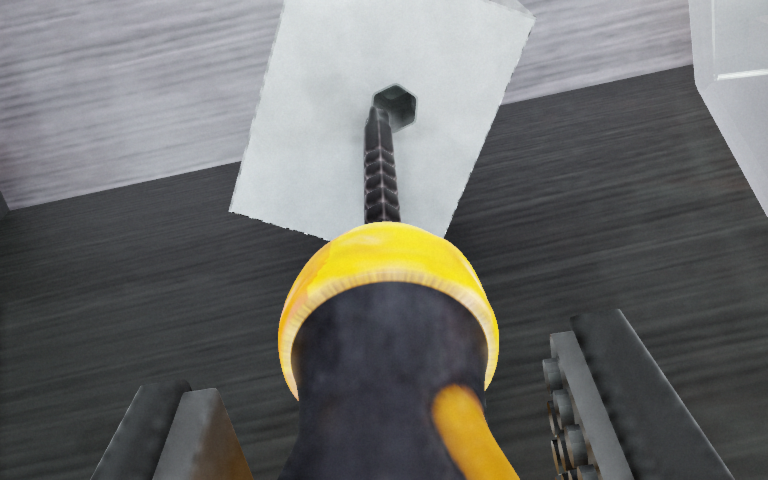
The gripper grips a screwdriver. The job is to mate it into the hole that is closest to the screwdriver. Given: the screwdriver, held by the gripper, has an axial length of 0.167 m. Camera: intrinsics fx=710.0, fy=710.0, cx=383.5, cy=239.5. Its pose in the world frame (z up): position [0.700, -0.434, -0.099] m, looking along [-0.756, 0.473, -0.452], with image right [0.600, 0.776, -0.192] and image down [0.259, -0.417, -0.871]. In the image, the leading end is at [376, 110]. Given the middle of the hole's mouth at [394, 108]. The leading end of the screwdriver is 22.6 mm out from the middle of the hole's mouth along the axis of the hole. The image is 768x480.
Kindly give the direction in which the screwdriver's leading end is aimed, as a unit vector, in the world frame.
[-0.80, 0.60, 0.07]
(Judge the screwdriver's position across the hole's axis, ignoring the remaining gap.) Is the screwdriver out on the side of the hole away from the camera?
No
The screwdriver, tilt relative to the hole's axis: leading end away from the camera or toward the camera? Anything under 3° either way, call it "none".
Toward
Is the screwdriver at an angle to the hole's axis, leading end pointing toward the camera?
Yes
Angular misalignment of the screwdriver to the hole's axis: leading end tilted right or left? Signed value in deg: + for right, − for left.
-1
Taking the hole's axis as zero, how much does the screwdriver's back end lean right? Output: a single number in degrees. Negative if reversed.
1
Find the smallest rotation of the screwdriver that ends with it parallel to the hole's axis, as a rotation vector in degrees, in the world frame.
[-2, -3, 0]
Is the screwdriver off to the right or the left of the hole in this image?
The left
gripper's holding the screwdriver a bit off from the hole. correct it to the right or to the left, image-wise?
to the right
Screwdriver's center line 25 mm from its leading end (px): [379, 159]
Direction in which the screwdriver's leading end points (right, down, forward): [-0.03, -0.52, 0.86]
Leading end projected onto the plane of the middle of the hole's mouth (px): [376, 82]
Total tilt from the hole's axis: 4°
